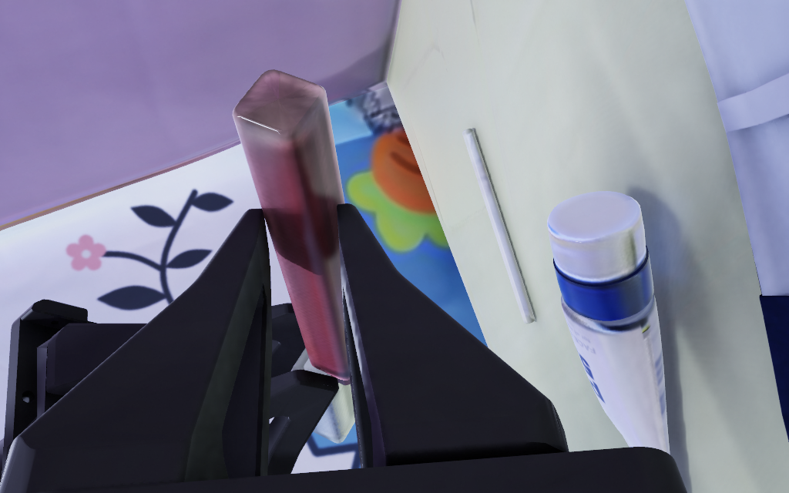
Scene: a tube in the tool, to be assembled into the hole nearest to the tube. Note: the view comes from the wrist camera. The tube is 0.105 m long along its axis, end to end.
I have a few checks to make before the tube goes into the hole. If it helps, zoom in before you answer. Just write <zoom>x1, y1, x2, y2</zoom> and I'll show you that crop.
<zoom>280, 280, 430, 430</zoom>
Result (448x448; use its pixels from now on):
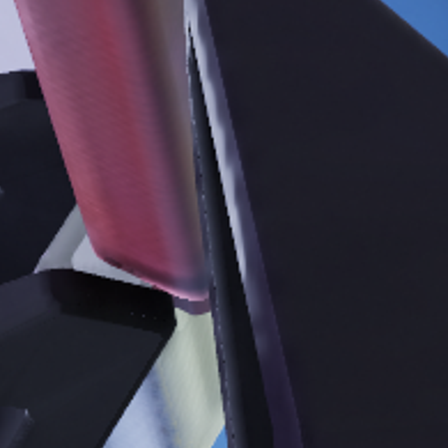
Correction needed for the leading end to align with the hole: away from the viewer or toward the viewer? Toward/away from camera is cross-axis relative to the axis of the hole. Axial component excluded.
Away
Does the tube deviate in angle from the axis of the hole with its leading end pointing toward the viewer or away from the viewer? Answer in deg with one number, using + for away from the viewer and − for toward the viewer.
1
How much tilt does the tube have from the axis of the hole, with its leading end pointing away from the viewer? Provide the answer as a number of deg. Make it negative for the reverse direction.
1
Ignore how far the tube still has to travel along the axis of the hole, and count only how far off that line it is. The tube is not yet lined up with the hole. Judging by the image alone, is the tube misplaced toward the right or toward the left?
Toward the right
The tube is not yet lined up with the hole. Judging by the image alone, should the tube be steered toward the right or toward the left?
Toward the left
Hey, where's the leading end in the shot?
(192, 278)
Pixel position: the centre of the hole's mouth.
(115, 255)
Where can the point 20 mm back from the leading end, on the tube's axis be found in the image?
(168, 178)
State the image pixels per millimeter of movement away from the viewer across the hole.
10.0
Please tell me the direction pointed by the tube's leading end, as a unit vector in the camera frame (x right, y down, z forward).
[0.05, 0.53, 0.84]
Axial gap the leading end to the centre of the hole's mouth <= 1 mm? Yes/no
No
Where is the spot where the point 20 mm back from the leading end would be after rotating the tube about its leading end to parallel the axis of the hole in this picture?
(168, 175)
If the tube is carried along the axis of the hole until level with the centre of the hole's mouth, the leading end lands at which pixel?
(196, 293)
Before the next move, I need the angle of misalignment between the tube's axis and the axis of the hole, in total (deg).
1
